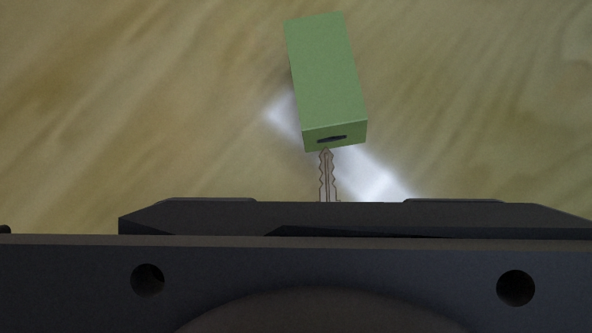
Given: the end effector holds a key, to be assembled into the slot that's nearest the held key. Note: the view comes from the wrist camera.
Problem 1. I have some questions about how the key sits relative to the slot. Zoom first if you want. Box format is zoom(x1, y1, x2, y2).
zoom(260, 110, 360, 210)
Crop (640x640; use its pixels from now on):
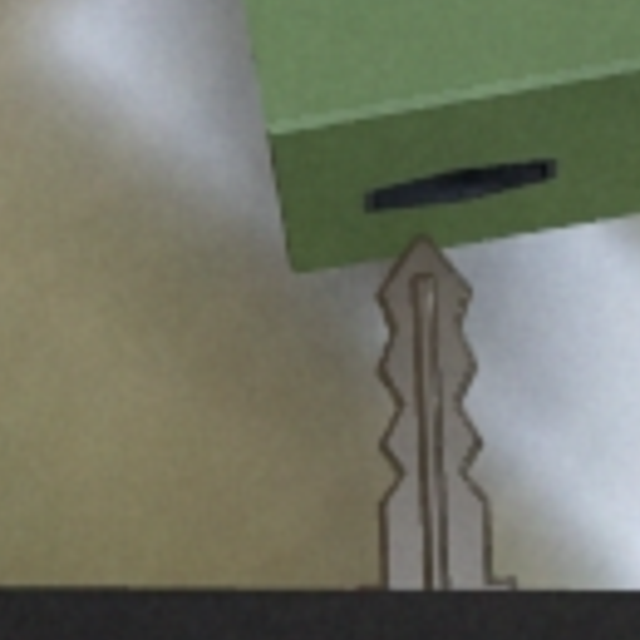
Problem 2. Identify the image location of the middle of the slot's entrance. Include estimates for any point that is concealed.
(460, 185)
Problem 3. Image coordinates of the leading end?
(421, 238)
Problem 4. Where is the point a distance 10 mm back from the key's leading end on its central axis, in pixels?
(430, 426)
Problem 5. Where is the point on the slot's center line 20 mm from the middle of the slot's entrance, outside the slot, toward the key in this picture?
(532, 544)
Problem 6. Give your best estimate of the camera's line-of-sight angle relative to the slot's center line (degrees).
64
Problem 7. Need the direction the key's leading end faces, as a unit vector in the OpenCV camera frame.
[-0.03, -0.96, 0.28]
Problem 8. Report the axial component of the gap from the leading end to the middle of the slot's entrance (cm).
0.26
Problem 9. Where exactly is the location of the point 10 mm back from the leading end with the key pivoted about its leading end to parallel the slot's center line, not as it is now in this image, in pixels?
(455, 415)
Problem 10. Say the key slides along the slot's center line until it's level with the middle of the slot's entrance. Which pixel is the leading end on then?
(412, 193)
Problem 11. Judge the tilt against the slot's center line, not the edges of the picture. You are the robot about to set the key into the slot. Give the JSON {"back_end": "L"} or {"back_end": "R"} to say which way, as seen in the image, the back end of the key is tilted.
{"back_end": "L"}
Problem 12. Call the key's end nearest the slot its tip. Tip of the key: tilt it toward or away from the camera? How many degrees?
Away, 7°
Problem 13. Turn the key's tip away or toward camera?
away
